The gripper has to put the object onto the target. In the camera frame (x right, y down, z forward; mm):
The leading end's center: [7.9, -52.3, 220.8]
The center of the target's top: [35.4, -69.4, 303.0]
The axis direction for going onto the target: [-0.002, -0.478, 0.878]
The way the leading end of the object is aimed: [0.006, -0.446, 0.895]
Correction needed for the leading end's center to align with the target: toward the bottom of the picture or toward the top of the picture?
down
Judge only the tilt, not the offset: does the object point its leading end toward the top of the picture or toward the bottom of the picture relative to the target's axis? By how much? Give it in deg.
down, 2 degrees
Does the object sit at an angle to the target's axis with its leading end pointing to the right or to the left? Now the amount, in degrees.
0 degrees
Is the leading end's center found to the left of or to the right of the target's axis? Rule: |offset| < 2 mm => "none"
left
